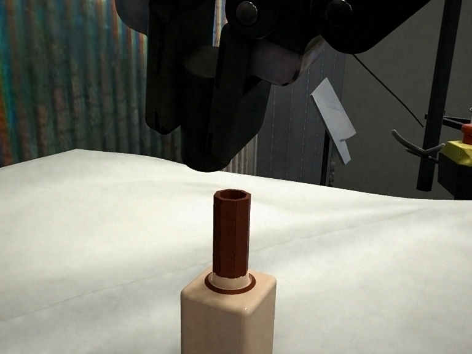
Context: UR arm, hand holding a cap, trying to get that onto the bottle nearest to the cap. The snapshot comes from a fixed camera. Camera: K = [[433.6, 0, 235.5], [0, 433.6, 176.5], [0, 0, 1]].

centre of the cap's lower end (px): [206, 154]
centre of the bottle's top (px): [232, 194]
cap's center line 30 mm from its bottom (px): [211, 75]
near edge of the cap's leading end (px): [204, 173]
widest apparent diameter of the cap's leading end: 52 px
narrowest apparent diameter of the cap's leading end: 35 px
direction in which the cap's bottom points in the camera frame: [-0.10, 0.70, 0.71]
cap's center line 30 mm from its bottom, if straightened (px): [206, 59]
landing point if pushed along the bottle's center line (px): [205, 193]
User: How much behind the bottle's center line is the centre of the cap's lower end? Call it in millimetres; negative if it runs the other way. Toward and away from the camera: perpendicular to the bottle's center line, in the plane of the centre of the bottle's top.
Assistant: 0.6
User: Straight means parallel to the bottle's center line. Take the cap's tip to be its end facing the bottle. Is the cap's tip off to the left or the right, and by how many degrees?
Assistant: The left, 3°
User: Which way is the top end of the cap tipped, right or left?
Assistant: It's tipped right.
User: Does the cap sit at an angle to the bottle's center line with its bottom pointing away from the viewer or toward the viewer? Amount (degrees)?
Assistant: away, 29 degrees
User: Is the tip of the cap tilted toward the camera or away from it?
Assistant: away
